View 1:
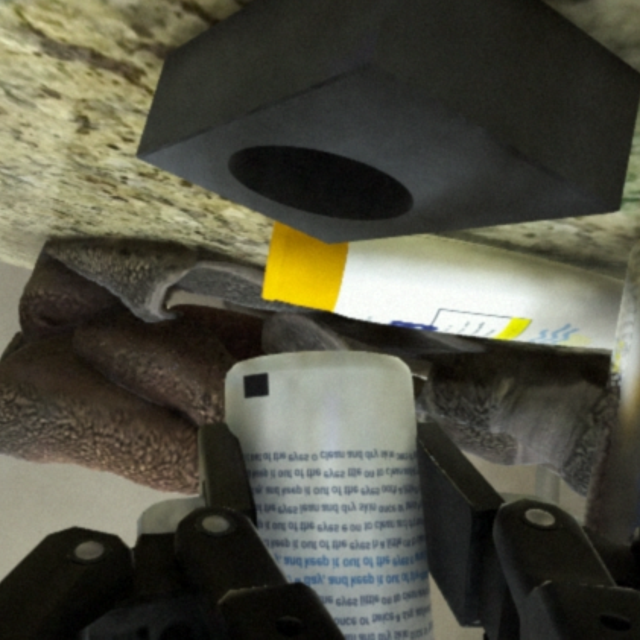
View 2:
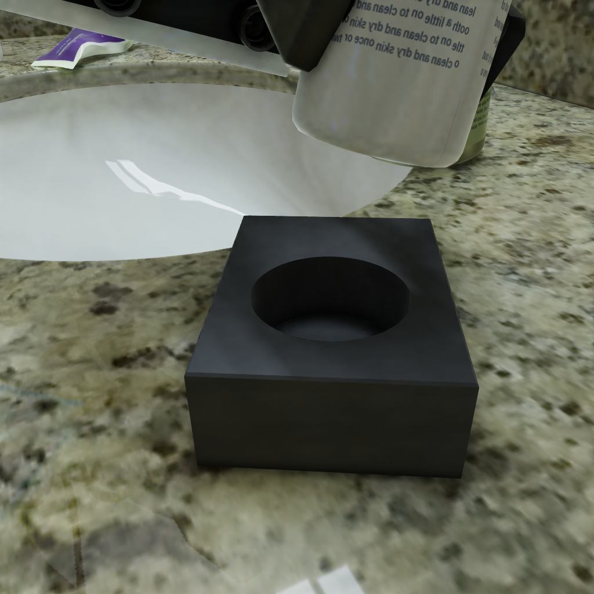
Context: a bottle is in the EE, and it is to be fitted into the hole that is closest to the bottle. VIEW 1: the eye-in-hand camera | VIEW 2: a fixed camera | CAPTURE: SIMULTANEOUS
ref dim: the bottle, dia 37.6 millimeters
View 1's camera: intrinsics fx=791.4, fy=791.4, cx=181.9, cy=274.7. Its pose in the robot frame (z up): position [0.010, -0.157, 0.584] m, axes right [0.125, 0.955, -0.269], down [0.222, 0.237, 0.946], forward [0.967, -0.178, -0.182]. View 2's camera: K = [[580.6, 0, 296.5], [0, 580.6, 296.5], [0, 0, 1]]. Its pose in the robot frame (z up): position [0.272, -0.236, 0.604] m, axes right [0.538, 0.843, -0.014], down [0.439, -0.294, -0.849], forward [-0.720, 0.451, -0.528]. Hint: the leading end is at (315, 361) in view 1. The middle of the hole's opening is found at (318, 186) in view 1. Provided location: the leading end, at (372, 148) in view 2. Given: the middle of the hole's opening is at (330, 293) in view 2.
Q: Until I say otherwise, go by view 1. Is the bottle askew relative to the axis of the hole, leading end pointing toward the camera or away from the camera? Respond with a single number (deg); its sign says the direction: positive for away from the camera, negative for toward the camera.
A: 1
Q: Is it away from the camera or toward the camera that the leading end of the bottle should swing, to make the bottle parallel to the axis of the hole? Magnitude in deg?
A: toward, 1°
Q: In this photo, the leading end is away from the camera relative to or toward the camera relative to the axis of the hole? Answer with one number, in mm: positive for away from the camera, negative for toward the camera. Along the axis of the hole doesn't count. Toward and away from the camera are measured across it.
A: 3.0
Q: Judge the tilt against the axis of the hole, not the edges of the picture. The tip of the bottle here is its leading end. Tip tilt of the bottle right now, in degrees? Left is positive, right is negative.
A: +17°
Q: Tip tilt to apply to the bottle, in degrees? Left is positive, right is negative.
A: -17°
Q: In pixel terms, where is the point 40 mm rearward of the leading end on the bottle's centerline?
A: (327, 567)
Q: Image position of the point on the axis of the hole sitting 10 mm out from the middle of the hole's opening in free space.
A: (306, 230)
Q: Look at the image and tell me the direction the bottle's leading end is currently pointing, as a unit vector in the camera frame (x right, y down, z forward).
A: [-0.01, -0.97, 0.25]
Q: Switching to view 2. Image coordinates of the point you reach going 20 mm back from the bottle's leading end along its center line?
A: (397, 52)
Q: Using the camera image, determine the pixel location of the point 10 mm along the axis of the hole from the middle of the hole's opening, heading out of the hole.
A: (330, 258)
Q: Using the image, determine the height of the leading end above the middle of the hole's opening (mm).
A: 36.0 mm
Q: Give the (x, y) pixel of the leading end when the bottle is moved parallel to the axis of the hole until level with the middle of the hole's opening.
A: (364, 289)
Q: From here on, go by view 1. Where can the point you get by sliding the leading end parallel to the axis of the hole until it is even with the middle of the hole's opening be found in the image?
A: (355, 199)
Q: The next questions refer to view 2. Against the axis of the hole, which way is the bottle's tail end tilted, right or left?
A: right
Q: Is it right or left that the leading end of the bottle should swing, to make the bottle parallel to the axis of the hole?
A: right
